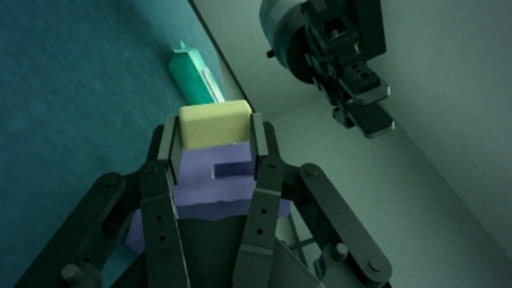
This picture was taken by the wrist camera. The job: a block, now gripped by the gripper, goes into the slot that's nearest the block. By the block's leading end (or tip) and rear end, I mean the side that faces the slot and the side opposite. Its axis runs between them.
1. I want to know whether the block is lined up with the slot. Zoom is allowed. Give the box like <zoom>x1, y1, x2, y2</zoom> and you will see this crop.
<zoom>110, 30, 320, 240</zoom>
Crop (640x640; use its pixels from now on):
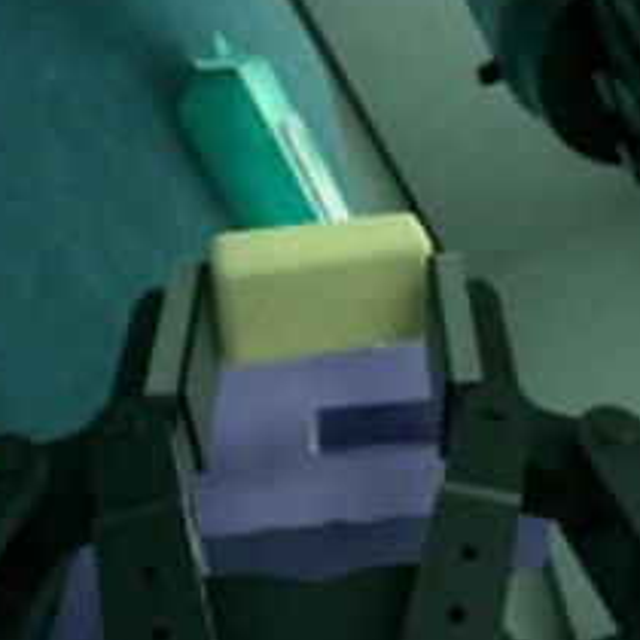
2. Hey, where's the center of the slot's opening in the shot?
(402, 424)
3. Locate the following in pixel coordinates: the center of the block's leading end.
(325, 338)
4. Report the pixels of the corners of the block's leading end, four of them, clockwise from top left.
(221, 334), (411, 306), (429, 342), (227, 374)
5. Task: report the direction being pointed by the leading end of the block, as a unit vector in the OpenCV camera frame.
[-0.02, 0.82, 0.57]
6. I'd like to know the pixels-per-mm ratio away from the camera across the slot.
2.7
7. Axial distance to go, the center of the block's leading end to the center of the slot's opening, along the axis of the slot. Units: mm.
36 mm
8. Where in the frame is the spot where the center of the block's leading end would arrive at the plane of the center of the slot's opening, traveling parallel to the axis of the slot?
(338, 459)
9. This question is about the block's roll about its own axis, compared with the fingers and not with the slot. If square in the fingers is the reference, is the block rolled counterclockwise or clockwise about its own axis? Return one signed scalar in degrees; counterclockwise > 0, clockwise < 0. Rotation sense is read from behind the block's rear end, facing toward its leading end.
+11
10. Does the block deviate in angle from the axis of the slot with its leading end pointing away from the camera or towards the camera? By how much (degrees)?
2° towards
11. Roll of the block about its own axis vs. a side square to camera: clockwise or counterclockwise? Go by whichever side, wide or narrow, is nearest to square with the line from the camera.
counterclockwise
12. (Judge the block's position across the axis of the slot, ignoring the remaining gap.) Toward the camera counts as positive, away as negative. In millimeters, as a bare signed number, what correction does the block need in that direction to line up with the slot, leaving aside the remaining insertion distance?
-10
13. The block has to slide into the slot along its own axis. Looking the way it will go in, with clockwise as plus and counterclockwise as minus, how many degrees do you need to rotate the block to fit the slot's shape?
+10°
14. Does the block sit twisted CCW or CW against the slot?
It sits twisted 10° CCW.
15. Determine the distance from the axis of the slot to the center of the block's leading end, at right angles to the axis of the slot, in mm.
19
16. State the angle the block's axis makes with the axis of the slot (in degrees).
2
